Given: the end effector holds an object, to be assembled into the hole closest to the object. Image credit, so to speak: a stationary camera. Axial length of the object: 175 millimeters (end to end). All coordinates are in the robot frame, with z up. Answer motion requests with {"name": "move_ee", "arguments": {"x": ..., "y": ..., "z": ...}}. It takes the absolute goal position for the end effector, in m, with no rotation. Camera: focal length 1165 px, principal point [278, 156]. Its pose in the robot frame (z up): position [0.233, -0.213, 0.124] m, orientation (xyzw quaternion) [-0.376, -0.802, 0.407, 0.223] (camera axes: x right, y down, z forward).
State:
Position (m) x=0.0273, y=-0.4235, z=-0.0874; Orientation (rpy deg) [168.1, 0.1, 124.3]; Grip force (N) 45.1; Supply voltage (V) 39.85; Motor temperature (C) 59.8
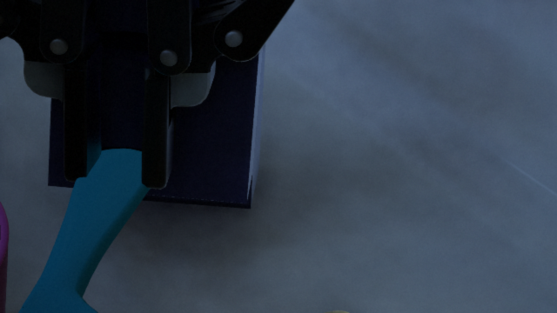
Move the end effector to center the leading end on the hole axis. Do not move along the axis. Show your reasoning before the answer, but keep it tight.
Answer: Now at x=0.0273, y=-0.4235, z=-0.0874
Move by x=0.0013, y=-0.0003, z=-0.0025
x: 0.0273 + 0.0013 = 0.0286
y: -0.4235 - 0.0003 = -0.4238
z: -0.0874 - 0.0025 = -0.0899
Answer: {"name": "move_ee", "arguments": {"x": 0.0286, "y": -0.4238, "z": -0.0899}}
